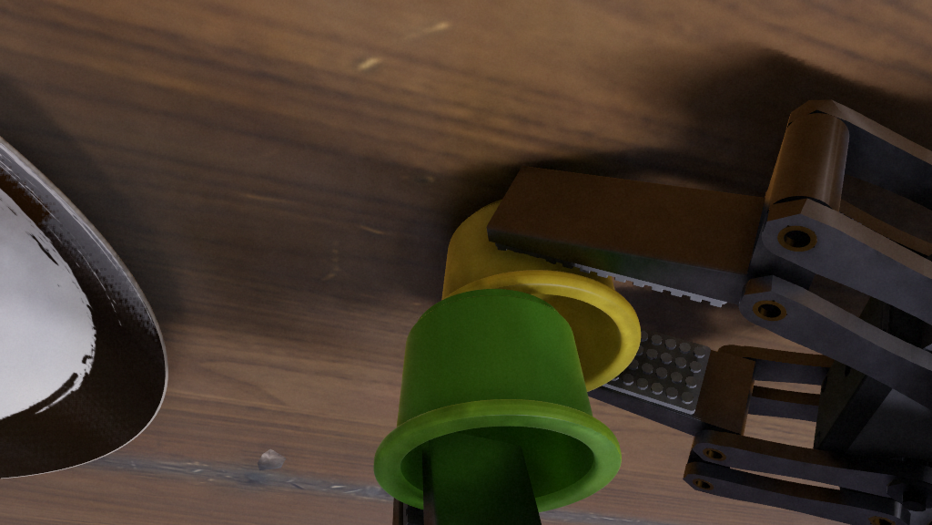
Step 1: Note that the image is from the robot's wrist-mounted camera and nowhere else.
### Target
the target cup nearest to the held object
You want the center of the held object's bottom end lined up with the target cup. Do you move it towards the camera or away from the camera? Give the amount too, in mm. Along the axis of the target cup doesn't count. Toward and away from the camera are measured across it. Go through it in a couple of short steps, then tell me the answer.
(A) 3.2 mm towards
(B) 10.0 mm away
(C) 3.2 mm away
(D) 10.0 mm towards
Leading end at (489,335), target cup at (530,350)
Gap along the axis ≈ 1.8 mm
Pushed straight in, it lands at (488,329)
Its miss has a component of 23.0 px towards the camera
Scale that way ≈ 2.29 px/mm
Offset = 23.0 / 2.29 = 10.0 mm
So: B

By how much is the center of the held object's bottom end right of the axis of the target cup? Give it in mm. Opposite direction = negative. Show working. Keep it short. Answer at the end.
Leading end at (489,335), target cup at (530,350)
Gap along the axis ≈ 1.8 mm
Pushed straight in, it lands at (488,329)
Its miss has a component of 40.5 px left
Scale that way ≈ 4.05 px/mm
Offset = 40.5 / 4.05 = 10.0 mm
So: -10.0
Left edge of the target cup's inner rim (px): (441,354)
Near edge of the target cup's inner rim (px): (530,295)
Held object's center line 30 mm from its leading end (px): (496,454)
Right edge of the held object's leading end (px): (564,330)
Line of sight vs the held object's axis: 55 deg
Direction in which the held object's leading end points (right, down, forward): [-0.03, -0.75, 0.66]
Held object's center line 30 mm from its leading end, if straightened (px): (491,454)
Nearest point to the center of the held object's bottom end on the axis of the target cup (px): (530,356)
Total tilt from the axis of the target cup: 2 deg
